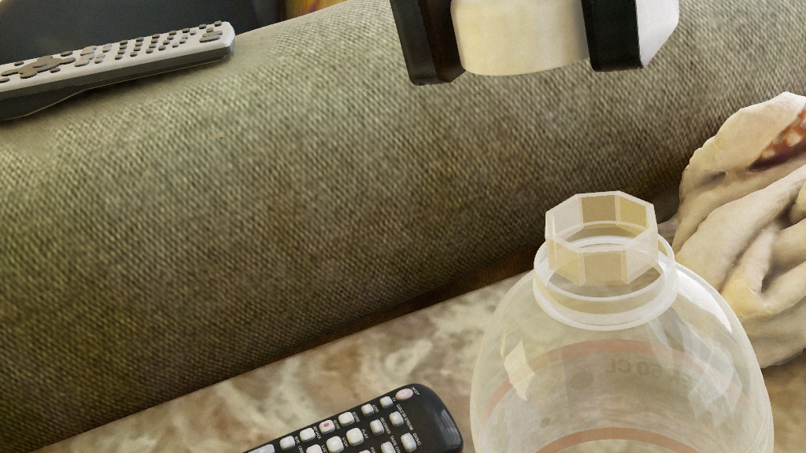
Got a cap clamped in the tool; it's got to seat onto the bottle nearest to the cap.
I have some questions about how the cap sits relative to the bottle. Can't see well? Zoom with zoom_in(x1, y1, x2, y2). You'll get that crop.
zoom_in(350, 0, 780, 430)
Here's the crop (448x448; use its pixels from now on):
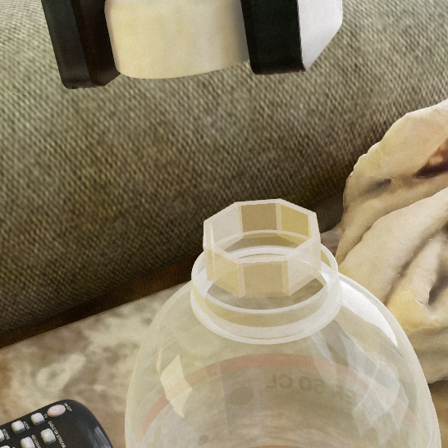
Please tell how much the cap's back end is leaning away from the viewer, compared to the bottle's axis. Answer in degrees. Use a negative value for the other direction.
5
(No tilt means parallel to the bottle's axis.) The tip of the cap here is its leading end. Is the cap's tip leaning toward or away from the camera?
It's leaning toward the camera.
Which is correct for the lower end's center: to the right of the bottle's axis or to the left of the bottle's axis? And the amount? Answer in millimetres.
left, 6.5 mm
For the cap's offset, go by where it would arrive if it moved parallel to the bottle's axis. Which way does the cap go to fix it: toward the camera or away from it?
Away from the camera, 5.8 mm.
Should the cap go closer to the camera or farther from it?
Farther
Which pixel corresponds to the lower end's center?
(202, 46)
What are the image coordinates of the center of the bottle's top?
(259, 229)
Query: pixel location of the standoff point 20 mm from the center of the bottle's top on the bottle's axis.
(252, 130)
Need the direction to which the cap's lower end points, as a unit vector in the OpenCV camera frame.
[0.26, 0.86, 0.44]
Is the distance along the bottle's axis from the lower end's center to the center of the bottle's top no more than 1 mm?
no
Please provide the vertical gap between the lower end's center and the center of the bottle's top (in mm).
37.8 mm
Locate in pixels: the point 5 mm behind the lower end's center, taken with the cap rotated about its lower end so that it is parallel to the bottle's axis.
(199, 14)
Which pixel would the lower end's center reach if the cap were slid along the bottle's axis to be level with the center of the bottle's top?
(224, 250)
